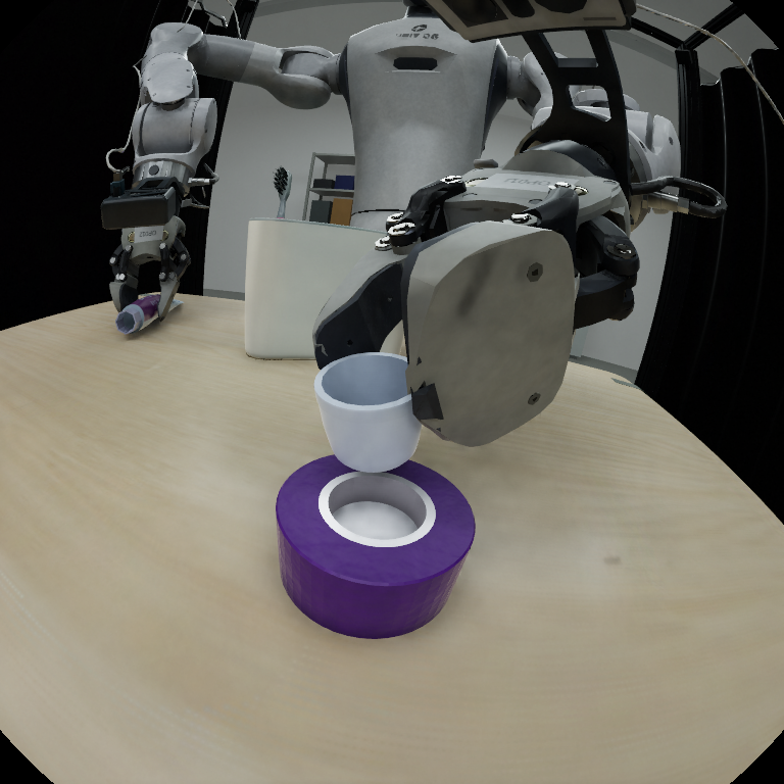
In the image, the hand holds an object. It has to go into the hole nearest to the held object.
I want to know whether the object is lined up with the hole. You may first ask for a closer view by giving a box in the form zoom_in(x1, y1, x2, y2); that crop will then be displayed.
zoom_in(230, 320, 510, 600)
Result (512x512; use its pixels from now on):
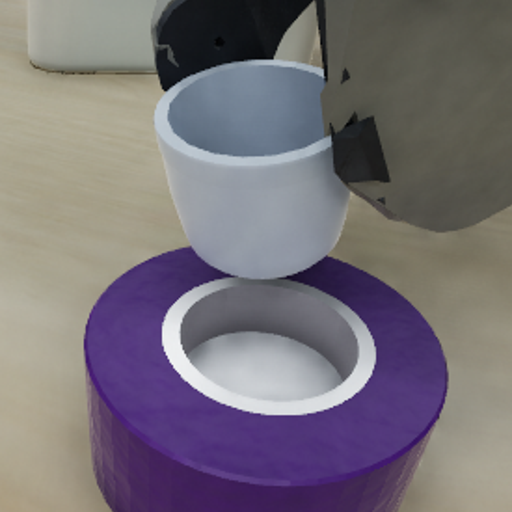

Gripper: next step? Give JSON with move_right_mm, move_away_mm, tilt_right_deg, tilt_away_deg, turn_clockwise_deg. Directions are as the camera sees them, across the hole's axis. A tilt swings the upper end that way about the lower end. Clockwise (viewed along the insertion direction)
{"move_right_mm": 3.5, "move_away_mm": -10.6, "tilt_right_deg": 9, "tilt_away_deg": 12, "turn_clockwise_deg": 0}

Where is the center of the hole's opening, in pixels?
(270, 337)

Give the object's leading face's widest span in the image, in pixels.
155 px

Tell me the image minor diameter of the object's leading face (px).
101 px

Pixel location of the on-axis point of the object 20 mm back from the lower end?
(257, 121)

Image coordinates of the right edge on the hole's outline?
(359, 349)

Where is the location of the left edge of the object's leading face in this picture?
(189, 224)

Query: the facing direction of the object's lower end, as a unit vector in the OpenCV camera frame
[0.02, 0.84, 0.54]

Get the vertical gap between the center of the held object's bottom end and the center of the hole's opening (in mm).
13.6 mm

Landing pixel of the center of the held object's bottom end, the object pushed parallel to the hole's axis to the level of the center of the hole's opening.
(254, 295)

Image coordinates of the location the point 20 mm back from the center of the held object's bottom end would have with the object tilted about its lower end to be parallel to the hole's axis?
(282, 112)
